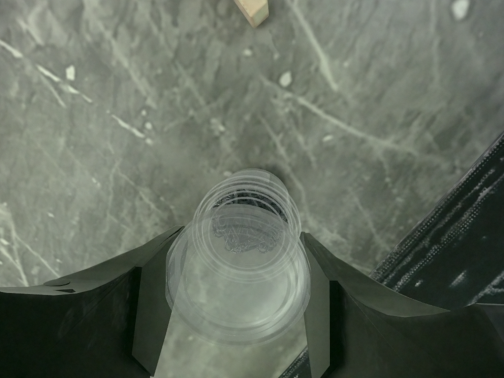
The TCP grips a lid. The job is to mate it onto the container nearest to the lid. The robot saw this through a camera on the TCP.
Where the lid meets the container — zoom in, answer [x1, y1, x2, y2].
[130, 130, 370, 370]
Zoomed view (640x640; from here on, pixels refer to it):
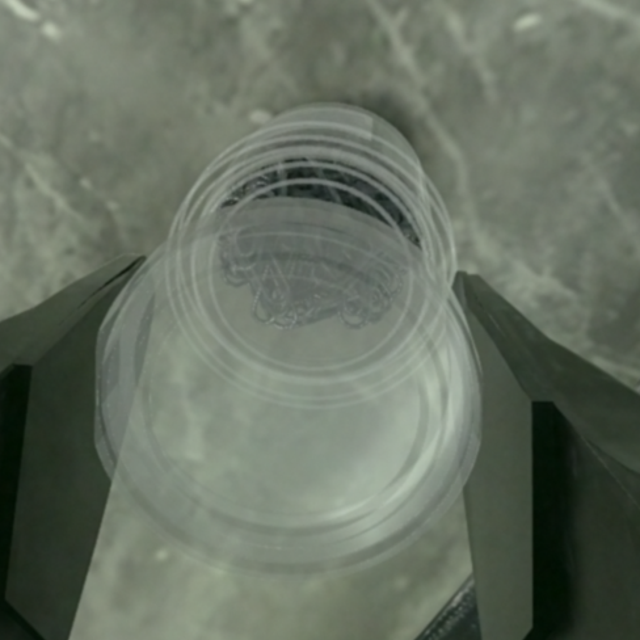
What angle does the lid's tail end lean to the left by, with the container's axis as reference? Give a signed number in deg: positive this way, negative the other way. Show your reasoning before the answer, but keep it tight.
Leading end at [290, 372]
10 mm back along its center line: [284, 404]
If it were straight, that would be at [282, 407]
The difference has a component of 1.3 px to the right
At about 6.71 px/mm, that's 1.3 / 6.71 = 0.2 mm
Its tail end leans asin(0.2 / 10) = 1° that way, so its leading end points to the left
Final answer: -1
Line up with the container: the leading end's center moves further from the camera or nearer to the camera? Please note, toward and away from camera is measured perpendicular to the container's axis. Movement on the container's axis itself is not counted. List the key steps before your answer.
Leading end at [290, 372], container at [309, 279]
Gap along the axis ≈ 32.3 mm
Pushed straight on, it lands at [308, 289]
Its miss has a component of 9.6 px further from the camera
Scale that way ≈ 4.59 px/mm
Offset = 9.6 / 4.59 = 2.1 mm
Final answer: nearer
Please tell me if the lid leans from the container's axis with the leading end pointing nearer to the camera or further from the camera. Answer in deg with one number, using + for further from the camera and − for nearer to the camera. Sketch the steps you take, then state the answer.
If it were straight, the lid would be seen about 31° from end-on
It's seen about 28° from end-on
Its tail end leans 31 - 28 = 3° nearer to the camera, so its leading end points further from the camera
Final answer: 3
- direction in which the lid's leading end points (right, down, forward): [0.04, -0.21, 0.98]
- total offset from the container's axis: 2.1 mm
